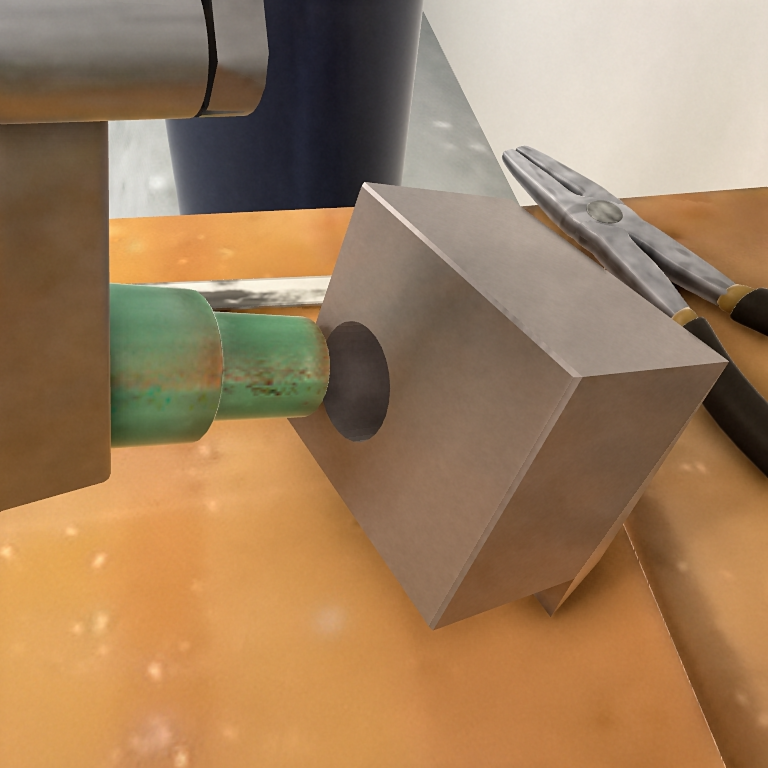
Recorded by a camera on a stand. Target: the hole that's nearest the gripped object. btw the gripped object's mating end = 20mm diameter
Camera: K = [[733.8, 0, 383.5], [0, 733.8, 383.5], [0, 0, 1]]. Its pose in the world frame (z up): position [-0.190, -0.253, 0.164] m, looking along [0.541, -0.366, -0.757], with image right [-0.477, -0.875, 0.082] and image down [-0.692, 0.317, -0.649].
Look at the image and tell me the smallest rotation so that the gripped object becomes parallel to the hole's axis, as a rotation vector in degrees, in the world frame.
[-4, 0, 1]
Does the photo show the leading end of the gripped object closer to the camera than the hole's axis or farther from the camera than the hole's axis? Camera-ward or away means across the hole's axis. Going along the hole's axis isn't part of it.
farther
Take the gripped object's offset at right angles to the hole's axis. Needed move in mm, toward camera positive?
9 mm
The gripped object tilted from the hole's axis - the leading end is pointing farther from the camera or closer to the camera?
farther
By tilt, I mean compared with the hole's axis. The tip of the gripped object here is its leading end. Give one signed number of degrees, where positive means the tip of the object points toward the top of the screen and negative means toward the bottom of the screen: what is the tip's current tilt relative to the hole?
-3
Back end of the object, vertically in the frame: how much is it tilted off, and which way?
3°, up
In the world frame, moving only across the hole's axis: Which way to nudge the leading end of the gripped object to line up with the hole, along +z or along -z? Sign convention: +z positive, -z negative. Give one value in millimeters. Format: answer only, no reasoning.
+4
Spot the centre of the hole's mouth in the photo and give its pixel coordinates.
x=352, y=381
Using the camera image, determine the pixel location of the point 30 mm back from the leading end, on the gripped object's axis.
x=157, y=366
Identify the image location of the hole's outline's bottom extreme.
x=357, y=442
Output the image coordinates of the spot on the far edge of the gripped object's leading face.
x=276, y=369
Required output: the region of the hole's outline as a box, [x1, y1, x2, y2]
[319, 321, 389, 441]
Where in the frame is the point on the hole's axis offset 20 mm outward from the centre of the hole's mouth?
x=260, y=389
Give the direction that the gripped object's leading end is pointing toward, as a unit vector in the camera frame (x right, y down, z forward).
[0.77, -0.01, 0.64]
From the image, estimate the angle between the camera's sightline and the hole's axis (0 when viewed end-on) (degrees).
55 deg
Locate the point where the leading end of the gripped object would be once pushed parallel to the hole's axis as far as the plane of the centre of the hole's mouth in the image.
x=325, y=365
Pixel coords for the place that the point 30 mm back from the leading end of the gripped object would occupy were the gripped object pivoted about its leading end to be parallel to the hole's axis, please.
x=155, y=377
